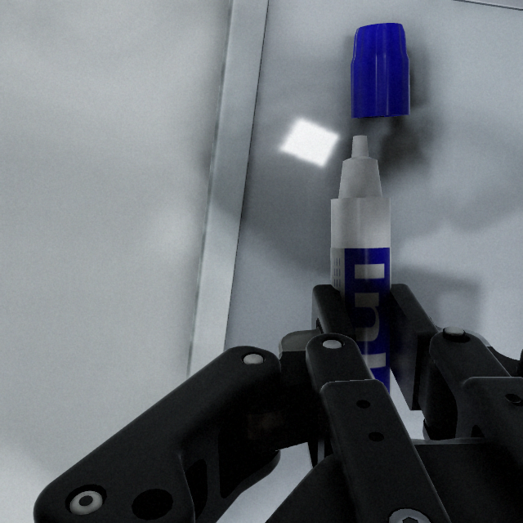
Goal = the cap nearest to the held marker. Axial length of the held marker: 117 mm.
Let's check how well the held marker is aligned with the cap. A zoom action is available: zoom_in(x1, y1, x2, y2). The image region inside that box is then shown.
zoom_in(240, 50, 450, 260)
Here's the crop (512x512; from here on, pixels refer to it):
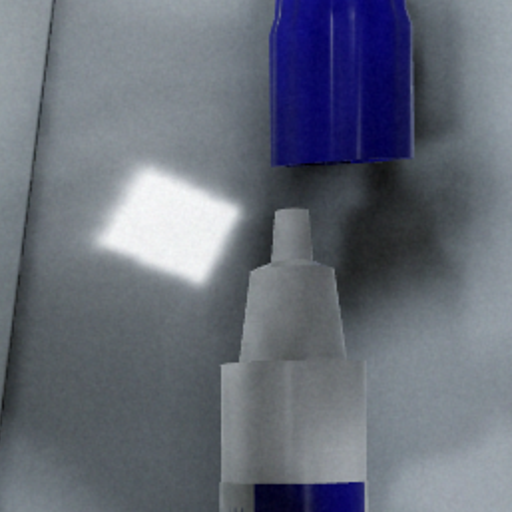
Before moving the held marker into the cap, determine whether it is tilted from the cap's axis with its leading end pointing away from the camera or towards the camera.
away
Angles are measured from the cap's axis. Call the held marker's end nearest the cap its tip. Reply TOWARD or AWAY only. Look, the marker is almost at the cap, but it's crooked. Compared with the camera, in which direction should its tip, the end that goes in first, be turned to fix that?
TOWARD
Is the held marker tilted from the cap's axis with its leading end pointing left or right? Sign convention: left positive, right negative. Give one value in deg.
-1
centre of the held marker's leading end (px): (291, 211)
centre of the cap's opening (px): (341, 162)
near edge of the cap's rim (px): (342, 160)
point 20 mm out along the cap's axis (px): (342, 316)
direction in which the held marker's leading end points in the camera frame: [-0.01, -1.00, -0.06]
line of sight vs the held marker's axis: 81°
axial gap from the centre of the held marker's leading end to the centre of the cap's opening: 6 mm
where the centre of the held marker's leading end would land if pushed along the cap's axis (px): (291, 161)
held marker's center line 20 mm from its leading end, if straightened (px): (294, 375)
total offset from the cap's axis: 17 mm
